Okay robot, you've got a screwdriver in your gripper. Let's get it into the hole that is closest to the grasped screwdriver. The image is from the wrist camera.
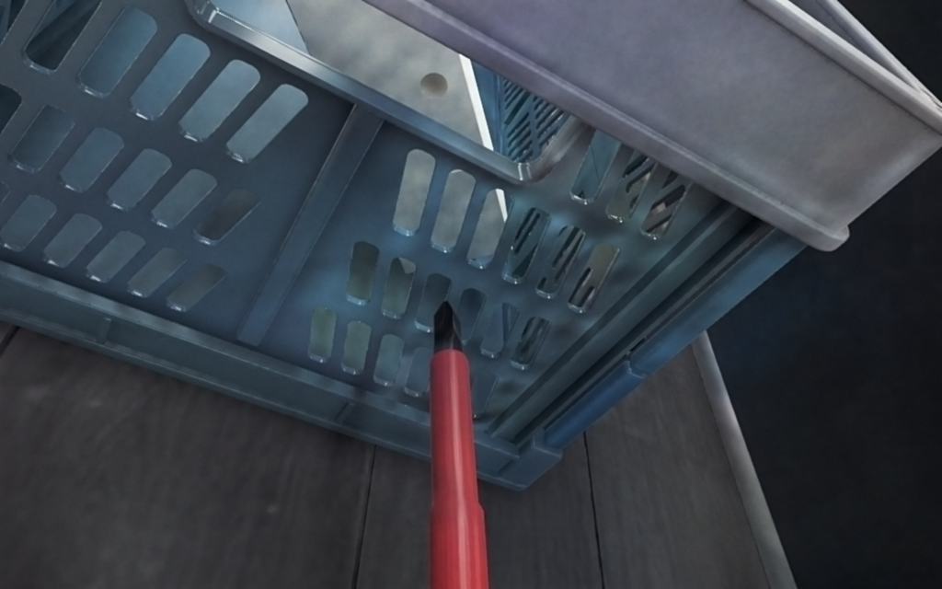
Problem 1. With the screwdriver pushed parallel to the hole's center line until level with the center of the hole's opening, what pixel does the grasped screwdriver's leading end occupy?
(433, 93)
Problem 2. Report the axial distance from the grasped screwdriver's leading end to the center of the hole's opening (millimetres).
84.4 mm
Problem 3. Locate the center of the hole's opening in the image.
(433, 86)
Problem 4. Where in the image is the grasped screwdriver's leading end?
(446, 302)
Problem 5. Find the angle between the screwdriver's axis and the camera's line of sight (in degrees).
46.9°
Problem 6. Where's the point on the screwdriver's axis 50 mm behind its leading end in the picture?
(456, 535)
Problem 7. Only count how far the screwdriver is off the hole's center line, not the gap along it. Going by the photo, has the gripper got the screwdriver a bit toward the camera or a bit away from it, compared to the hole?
A bit away from the camera, 2.2 mm.
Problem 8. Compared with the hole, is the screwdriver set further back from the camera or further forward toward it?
Further back
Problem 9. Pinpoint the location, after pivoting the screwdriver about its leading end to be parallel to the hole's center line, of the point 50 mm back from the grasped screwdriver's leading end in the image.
(460, 534)
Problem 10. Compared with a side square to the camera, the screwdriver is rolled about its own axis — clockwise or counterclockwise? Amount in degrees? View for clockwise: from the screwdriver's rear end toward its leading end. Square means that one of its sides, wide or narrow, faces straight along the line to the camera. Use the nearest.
Counterclockwise, 20.7°
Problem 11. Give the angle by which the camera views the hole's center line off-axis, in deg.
29.0°
